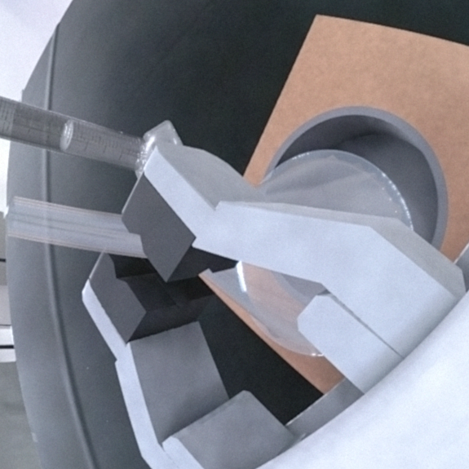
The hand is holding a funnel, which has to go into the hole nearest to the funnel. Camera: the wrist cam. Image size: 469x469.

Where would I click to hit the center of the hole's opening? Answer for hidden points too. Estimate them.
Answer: [340, 209]
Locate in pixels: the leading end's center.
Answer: [312, 252]
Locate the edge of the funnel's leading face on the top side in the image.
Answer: [322, 150]
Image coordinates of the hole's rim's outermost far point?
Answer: [263, 205]
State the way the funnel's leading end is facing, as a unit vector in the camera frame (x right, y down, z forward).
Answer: [0.68, 0.24, 0.69]
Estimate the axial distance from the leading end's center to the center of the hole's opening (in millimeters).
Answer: 19.9
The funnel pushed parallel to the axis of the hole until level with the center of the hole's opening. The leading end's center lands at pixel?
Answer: [339, 251]
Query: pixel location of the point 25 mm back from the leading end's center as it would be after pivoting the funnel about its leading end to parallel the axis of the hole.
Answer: [263, 253]
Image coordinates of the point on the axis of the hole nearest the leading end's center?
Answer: [314, 203]
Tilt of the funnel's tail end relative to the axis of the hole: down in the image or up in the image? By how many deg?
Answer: 2° up
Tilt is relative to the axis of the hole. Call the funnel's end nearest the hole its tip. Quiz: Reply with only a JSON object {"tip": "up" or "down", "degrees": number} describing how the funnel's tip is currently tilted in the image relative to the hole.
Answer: {"tip": "down", "degrees": 2}
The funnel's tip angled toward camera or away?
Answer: toward
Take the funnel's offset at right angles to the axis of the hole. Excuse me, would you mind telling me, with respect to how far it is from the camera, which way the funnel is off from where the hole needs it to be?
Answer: Too near the camera
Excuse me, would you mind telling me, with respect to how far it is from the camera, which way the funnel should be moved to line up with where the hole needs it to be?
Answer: Farther from the camera
